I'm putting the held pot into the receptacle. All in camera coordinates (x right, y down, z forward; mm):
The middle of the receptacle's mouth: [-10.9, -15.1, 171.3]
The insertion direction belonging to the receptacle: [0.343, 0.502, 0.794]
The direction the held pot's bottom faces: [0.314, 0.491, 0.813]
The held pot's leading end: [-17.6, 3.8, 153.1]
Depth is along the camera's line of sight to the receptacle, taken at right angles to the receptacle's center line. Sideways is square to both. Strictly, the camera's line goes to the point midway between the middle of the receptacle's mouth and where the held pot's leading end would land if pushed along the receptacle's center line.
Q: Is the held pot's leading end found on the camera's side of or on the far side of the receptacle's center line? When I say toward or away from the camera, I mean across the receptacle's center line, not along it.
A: Camera's side
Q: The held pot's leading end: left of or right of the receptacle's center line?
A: Left
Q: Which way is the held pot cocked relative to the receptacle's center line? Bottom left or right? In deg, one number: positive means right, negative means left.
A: -1
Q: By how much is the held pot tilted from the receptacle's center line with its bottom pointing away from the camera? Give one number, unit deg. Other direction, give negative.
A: 2
